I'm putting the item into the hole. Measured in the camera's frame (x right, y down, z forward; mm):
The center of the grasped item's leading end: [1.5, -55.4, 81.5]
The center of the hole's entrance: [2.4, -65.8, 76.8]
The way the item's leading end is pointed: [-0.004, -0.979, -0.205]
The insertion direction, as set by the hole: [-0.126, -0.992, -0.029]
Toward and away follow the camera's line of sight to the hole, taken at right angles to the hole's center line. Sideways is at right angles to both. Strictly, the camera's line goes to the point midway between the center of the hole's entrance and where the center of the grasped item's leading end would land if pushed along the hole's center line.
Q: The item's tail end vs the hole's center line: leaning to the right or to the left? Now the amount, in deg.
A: Left, 8 degrees
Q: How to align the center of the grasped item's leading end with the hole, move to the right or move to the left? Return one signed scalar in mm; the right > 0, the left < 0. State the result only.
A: 2.6
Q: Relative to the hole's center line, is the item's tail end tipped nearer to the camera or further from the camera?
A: Further
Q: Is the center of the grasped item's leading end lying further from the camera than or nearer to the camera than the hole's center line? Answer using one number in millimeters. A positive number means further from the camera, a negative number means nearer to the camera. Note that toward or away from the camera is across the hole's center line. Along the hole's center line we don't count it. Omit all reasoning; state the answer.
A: 4.1
